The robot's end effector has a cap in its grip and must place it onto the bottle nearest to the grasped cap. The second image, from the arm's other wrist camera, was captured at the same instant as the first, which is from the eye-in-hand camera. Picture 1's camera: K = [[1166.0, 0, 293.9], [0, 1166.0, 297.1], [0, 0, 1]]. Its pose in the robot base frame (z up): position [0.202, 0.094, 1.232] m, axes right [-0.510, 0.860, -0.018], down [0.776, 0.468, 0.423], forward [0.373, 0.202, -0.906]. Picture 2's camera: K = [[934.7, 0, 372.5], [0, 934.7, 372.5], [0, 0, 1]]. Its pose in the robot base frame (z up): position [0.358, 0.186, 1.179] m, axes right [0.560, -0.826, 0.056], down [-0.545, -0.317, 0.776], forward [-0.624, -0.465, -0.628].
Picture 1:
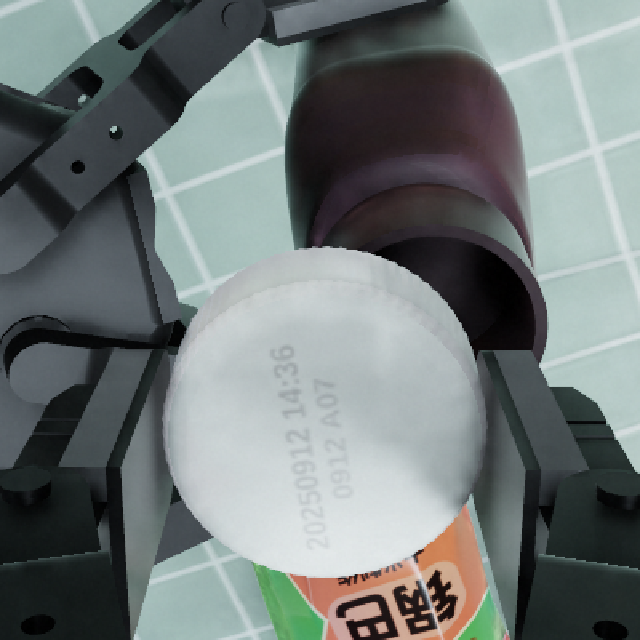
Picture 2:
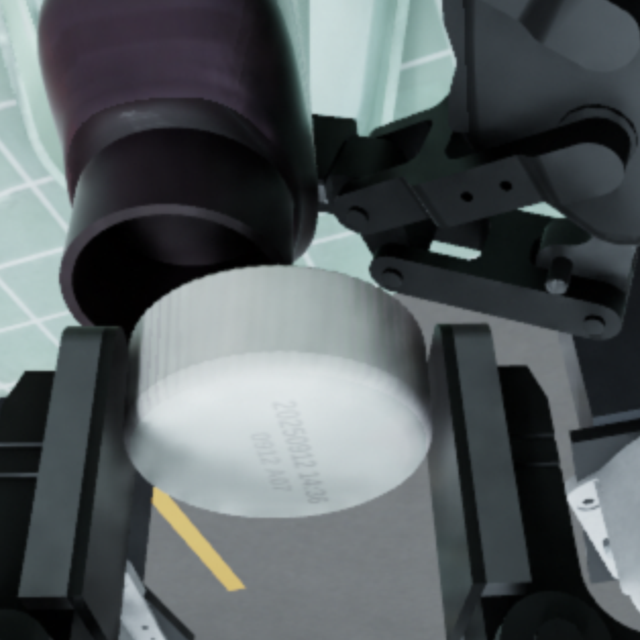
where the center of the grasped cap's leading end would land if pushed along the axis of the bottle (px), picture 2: (280,285)
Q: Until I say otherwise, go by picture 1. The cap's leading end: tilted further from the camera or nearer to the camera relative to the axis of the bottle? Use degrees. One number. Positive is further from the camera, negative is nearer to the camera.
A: 5.6
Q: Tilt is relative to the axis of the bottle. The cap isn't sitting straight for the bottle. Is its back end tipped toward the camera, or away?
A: Toward
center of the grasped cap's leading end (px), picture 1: (325,390)
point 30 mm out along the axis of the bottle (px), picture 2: (161,457)
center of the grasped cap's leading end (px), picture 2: (279,357)
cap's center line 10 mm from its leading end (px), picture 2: (280,418)
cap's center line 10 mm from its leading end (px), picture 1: (324,422)
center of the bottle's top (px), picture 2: (178,293)
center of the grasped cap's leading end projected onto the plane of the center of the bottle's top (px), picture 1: (324,343)
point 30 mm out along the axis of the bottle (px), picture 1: (450,443)
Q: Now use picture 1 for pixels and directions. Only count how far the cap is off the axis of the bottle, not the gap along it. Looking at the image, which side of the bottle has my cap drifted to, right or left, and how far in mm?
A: Left, 15.5 mm
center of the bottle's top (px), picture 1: (429,334)
